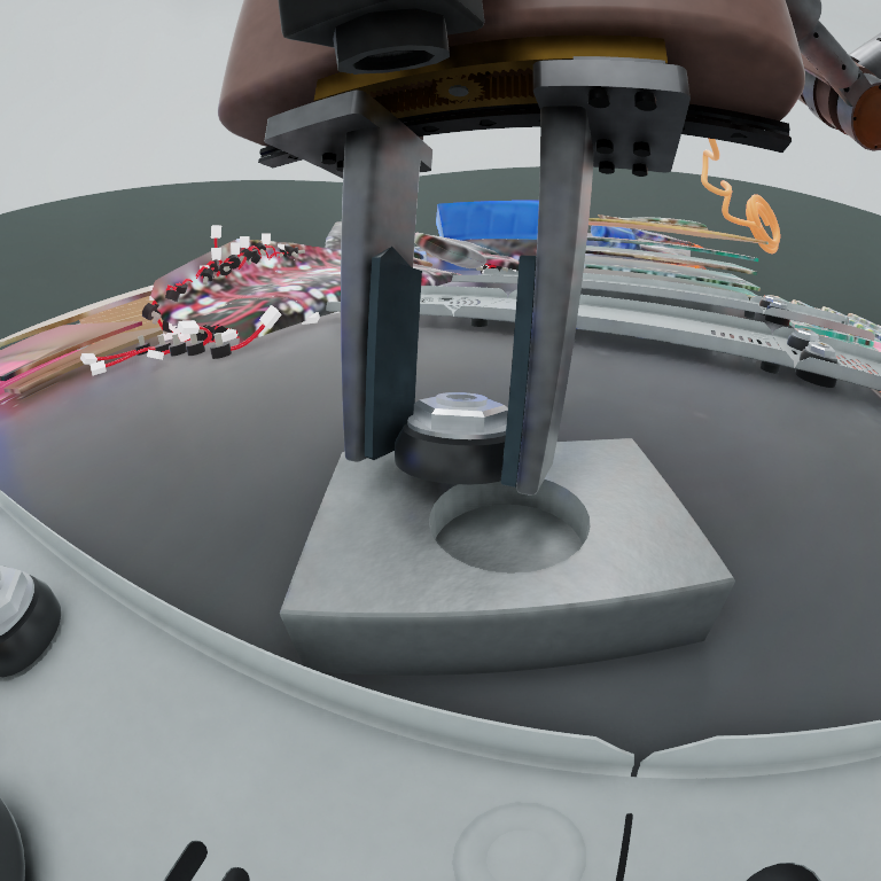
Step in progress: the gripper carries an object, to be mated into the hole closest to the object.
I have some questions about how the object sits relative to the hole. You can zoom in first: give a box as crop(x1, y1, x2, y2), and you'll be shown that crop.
crop(280, 320, 650, 690)
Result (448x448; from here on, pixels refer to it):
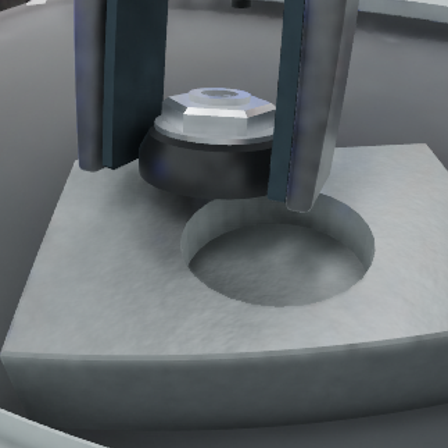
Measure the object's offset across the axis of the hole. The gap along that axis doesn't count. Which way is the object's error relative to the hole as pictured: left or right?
Left
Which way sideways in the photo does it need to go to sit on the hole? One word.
right
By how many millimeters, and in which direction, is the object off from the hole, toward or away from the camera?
15.6 mm away from the camera
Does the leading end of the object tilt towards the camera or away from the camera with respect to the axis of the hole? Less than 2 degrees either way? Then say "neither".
towards
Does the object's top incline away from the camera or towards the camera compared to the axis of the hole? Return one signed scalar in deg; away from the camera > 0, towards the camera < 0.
11
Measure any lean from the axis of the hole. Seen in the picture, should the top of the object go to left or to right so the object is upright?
left
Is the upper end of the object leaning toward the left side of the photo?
No
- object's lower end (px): (216, 170)
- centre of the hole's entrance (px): (278, 237)
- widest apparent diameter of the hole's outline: 194 px
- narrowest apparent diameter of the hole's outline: 120 px
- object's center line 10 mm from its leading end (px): (218, 119)
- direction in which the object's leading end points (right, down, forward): [-0.03, 0.96, 0.28]
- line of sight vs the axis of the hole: 53 degrees
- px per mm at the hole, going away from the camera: 3.6
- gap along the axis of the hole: 4.3 mm
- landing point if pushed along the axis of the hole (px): (216, 189)
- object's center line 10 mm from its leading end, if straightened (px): (214, 123)
